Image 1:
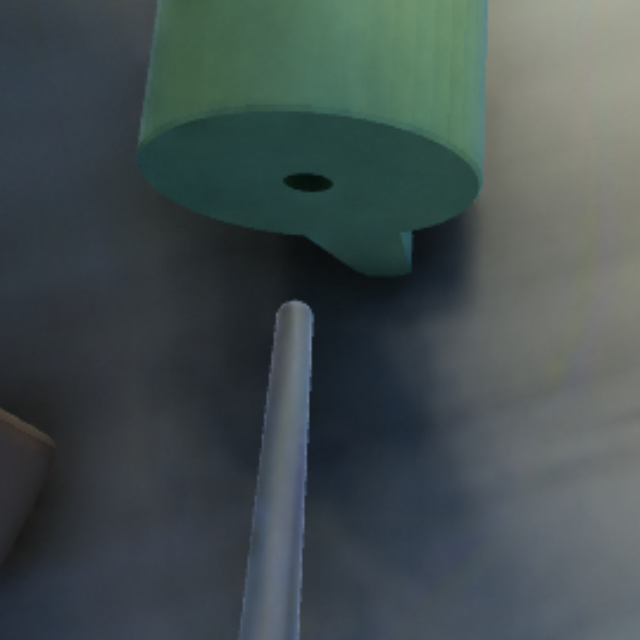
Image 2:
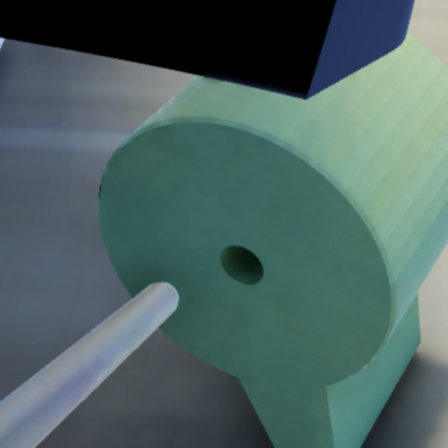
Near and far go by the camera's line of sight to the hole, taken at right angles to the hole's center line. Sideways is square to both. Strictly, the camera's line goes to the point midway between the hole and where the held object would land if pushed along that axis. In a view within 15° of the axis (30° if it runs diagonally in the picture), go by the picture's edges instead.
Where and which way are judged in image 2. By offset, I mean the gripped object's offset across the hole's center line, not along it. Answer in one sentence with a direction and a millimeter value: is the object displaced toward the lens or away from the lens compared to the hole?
It is displaced 8.0 mm toward the lens.
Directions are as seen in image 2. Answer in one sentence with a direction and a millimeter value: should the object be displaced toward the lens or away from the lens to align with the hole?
It should be displaced 8.0 mm away from the lens.
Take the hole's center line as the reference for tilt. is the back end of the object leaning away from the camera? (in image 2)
no
